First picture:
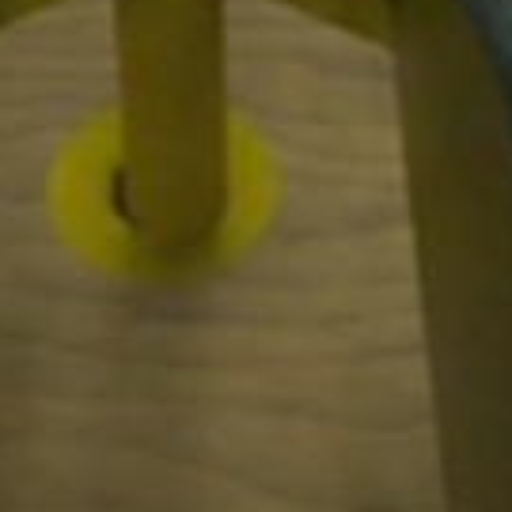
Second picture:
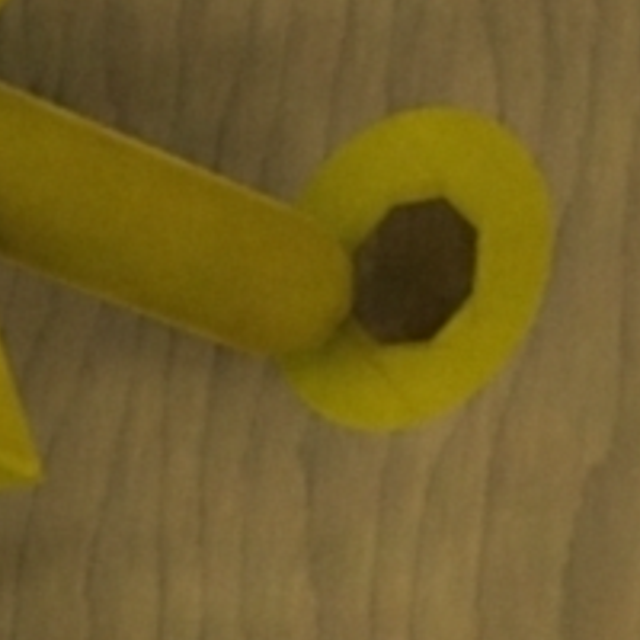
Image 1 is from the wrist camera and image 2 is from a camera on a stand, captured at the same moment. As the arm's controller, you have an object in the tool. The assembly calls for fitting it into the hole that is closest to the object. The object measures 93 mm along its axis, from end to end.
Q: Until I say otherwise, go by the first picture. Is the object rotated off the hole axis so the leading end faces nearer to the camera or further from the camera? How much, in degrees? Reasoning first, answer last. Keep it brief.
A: If it were straight, the object would be seen about 42° from end-on
It's seen about 37° from end-on
Its tail end leans 42 - 37 = 5° nearer to the camera, so its leading end points further from the camera
So: further, 5°
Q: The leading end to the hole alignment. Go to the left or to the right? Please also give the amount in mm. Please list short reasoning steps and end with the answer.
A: Leading end at [179, 213], hole at [162, 182]
Gap along the axis ≈ 2.2 mm
Pushed straight in, it lands at [180, 230]
Its miss has a component of 15.8 px to the right
Scale that way ≈ 9.78 px/mm
Offset = 15.8 / 9.78 = 1.6 mm
So: left, 1.6 mm
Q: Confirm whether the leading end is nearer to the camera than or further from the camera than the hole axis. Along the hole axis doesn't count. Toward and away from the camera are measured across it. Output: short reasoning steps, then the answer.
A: The first picture: leading end at [179, 213], hole at [162, 182]
The second picture: leading end at [312, 297], hole at [402, 267]
Let g be the gap along the axis, d the offset away from the first picture's camera, and s the offset to the right in the first picture
s ≈ 1.6 mm
In the first picture it looks -3.0 mm out along the axis: 0.68 g + 0.74 d = -3.0
In the second picture it looks 4.6 mm out along the axis: 0.65 g - 0.63 d - 0.42 s = 4.6
Solving: g = 2.2 mm, d = -6.1 mm
So: nearer
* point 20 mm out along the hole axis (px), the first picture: [156, 33]
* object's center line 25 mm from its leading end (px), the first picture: [171, 35]
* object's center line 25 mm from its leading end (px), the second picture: [55, 194]
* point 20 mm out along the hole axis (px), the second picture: [220, 178]
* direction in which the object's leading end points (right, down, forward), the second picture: [0.81, 0.28, 0.52]
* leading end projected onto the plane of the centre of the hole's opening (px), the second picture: [331, 306]
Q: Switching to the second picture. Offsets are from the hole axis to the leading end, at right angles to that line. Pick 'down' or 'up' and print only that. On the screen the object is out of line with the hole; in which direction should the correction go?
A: up
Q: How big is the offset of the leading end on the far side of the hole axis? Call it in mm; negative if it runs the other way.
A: 4.3
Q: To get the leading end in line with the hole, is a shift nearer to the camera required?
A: yes
